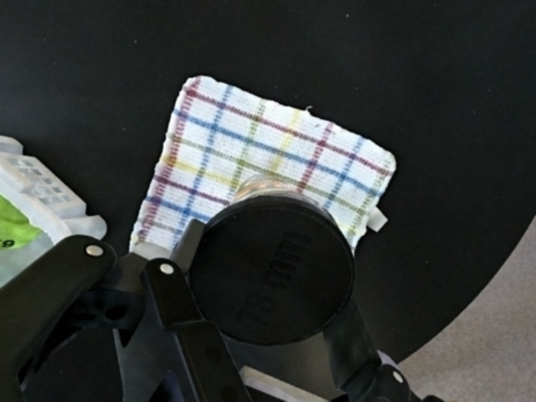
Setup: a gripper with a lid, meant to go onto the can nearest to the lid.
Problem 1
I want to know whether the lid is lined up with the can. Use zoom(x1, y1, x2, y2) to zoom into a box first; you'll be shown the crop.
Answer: zoom(80, 112, 370, 402)
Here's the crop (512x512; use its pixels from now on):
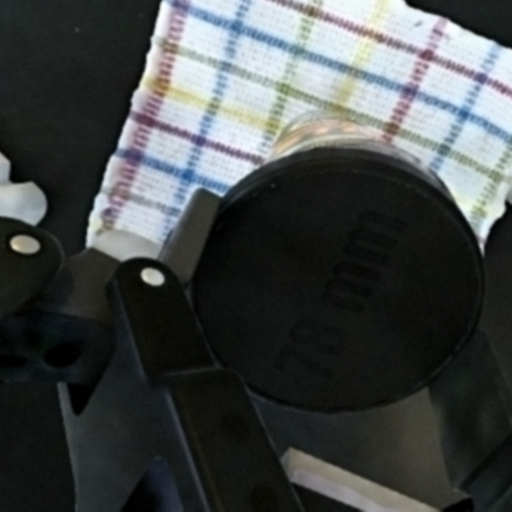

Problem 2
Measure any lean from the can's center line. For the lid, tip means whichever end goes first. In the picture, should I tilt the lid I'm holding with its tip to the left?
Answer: Yes

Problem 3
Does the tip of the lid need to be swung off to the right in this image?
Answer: No.

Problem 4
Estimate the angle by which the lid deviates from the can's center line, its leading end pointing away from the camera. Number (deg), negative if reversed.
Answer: -11

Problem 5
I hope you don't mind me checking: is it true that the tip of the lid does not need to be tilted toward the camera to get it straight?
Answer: Yes

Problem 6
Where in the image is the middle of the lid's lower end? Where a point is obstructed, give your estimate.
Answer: [336, 281]

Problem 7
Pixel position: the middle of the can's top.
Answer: [348, 258]

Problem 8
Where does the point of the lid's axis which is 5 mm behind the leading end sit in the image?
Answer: [336, 291]

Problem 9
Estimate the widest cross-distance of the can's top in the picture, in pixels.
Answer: 242

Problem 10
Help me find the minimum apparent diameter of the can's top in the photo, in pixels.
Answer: 232

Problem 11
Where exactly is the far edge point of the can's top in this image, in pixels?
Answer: [372, 368]

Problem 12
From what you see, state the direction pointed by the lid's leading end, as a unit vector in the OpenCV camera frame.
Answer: [-0.03, -0.34, 0.94]

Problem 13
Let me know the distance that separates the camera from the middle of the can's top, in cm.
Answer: 16.0 cm

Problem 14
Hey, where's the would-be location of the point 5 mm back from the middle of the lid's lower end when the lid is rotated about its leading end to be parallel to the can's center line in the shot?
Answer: [337, 288]

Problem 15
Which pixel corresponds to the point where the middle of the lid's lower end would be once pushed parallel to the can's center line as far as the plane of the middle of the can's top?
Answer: [332, 261]
